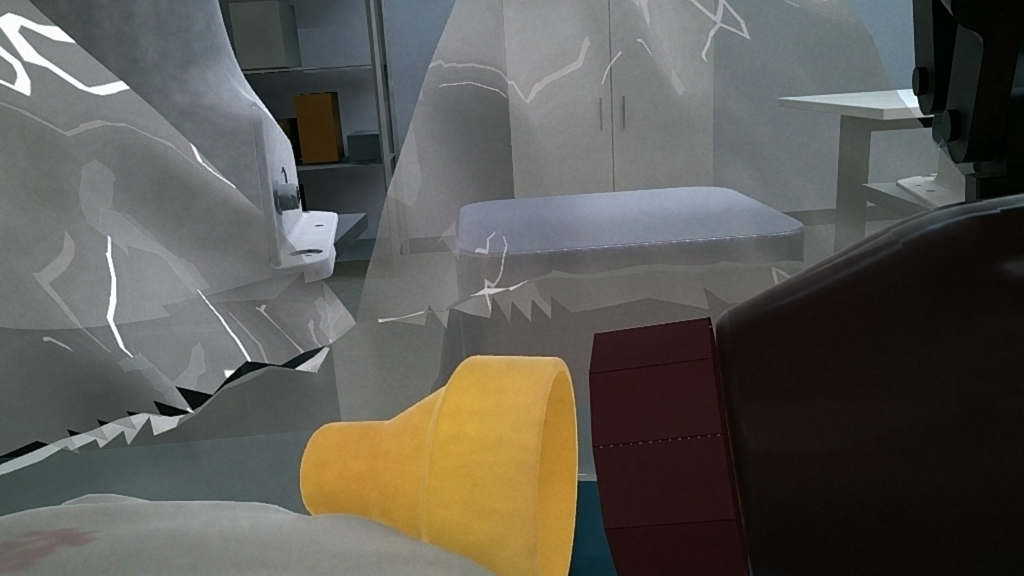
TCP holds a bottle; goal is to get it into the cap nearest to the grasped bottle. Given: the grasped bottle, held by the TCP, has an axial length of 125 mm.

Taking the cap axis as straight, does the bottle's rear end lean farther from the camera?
No

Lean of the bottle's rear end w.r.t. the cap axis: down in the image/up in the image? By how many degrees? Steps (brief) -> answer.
Leading end at [618, 459]
30 mm back along its center line: [846, 438]
If it were straight, that would be at [847, 471]
The difference has a component of 32.4 px up in the image
At about 7.79 px/mm, that's 32.4 / 7.79 = 4.2 mm
Its rear end leans asin(4.2 / 30) = 8° that way, so its leading end points down in the image
Answer: 8° up

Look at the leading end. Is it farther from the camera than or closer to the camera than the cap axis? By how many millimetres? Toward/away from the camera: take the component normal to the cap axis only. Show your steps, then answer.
Leading end at [618, 459], cap at [559, 484]
Gap along the axis ≈ 12.1 mm
Pushed straight in, it lands at [534, 455]
Its miss has a component of 26.0 px closer to the camera
Scale that way ≈ 1.15 px/mm
Offset = 26.0 / 1.15 = 22.6 mm
Answer: 22.6 mm closer
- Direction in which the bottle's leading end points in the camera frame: [-0.95, 0.15, 0.26]
